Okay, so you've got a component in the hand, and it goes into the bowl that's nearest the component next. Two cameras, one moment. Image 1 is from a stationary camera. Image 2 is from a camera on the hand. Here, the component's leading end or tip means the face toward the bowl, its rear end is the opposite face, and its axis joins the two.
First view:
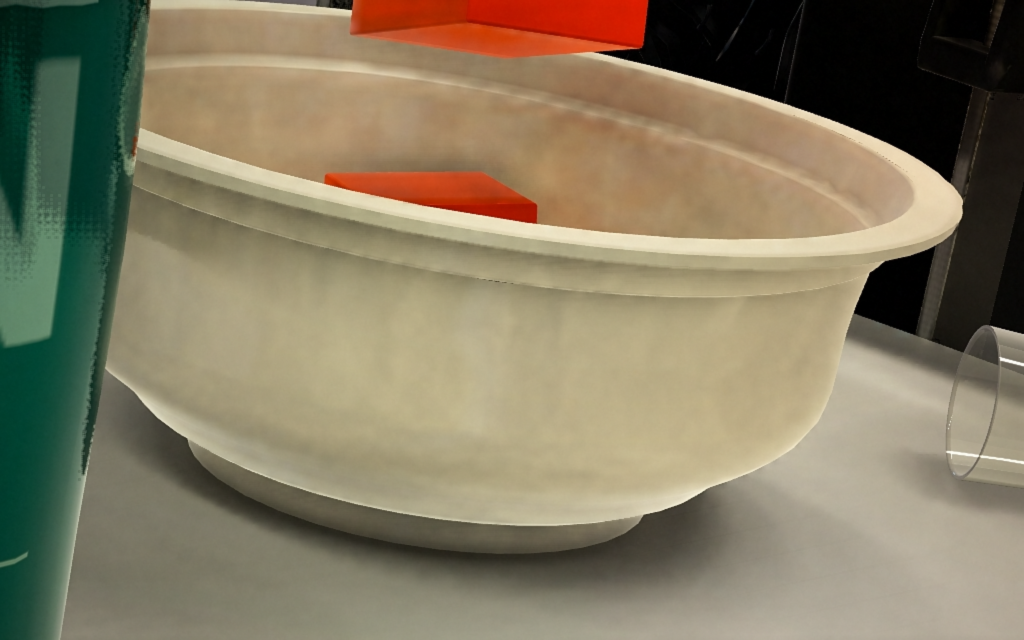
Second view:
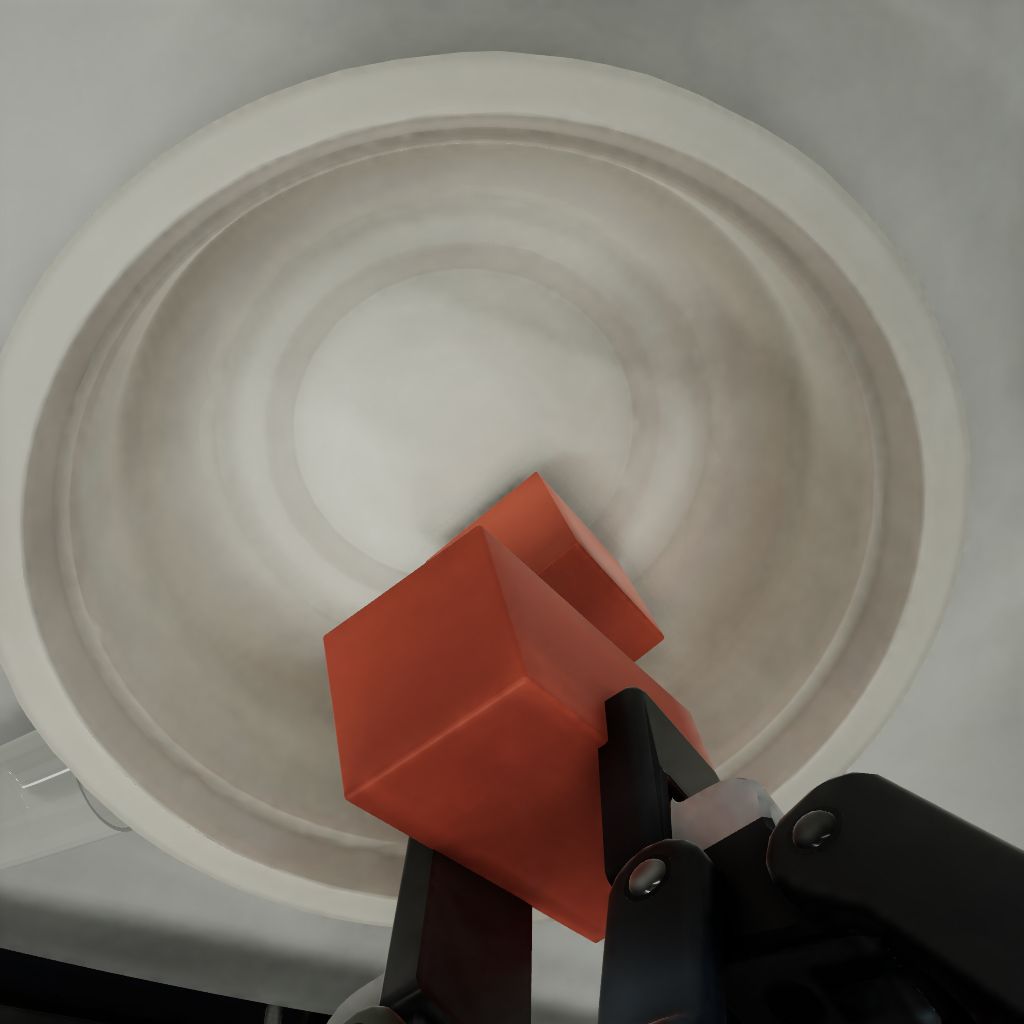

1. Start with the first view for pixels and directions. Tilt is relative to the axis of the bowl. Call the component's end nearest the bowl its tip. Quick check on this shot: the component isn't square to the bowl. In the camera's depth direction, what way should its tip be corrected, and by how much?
Away from the camera, 14°

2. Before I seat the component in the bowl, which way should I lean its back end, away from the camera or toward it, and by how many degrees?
Toward the camera, by 14 degrees.

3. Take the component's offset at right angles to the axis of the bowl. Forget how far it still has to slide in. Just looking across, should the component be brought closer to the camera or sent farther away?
closer

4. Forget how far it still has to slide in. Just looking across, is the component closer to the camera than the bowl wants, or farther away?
farther away

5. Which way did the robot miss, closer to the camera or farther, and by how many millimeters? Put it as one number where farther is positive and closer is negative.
+13.5 mm

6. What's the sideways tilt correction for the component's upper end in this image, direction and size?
Right, 3°

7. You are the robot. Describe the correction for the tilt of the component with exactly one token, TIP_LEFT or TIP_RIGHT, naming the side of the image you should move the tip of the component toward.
TIP_LEFT
